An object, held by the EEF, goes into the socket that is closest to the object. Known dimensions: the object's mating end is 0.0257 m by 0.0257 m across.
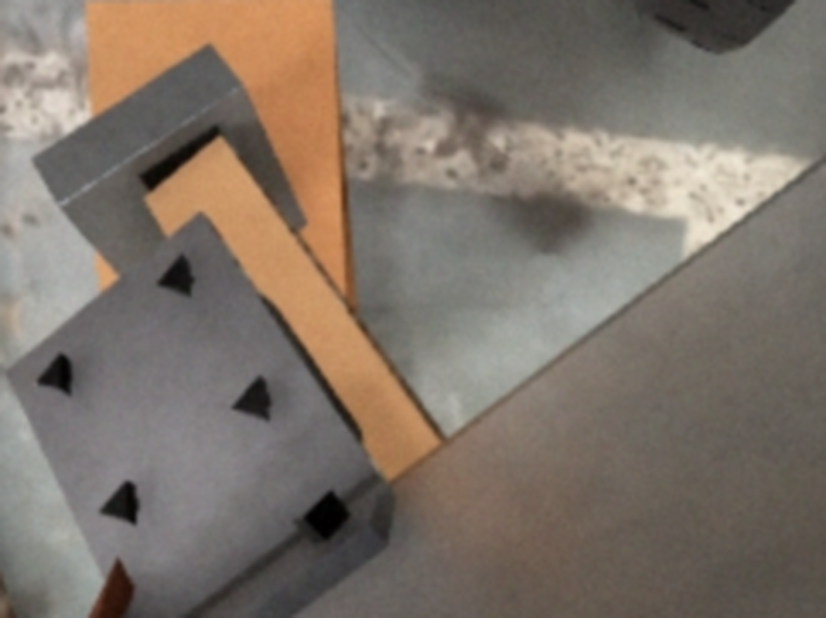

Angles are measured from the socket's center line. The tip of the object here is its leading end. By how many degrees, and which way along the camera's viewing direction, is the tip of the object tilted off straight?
4° away from the camera
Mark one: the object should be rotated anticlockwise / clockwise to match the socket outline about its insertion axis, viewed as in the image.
clockwise
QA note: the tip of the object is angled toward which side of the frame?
Right
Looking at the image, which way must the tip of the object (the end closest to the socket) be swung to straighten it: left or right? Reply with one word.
left
